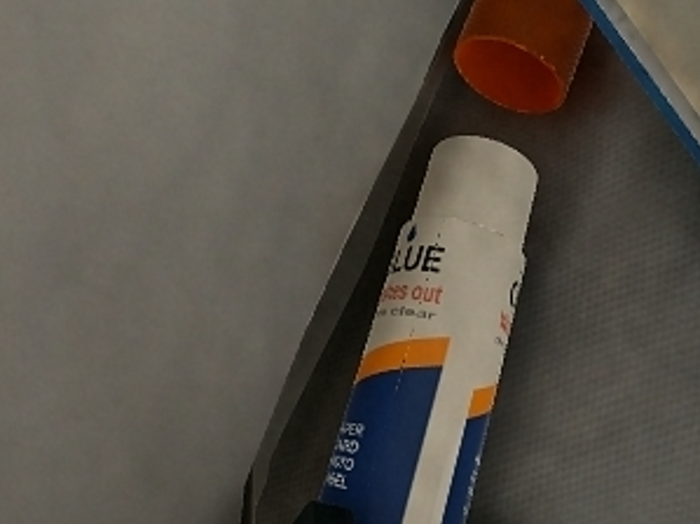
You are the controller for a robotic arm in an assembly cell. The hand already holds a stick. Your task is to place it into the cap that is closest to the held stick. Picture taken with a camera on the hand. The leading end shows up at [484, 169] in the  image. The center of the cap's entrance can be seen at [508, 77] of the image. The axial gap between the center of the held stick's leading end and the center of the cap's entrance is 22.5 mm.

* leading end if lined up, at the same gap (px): [473, 166]
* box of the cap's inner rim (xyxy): [457, 39, 560, 111]
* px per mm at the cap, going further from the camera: 2.4

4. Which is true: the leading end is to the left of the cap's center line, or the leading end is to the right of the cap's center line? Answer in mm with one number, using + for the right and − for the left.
2.6
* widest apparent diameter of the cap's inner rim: 111 px
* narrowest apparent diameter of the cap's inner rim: 59 px
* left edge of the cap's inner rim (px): [457, 54]

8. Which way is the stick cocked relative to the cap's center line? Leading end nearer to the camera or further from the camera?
further

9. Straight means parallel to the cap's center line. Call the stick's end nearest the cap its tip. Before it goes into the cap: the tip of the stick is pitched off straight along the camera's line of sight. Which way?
Away from the lens

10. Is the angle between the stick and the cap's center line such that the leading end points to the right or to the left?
left
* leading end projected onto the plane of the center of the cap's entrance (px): [520, 80]
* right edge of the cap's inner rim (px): [558, 101]
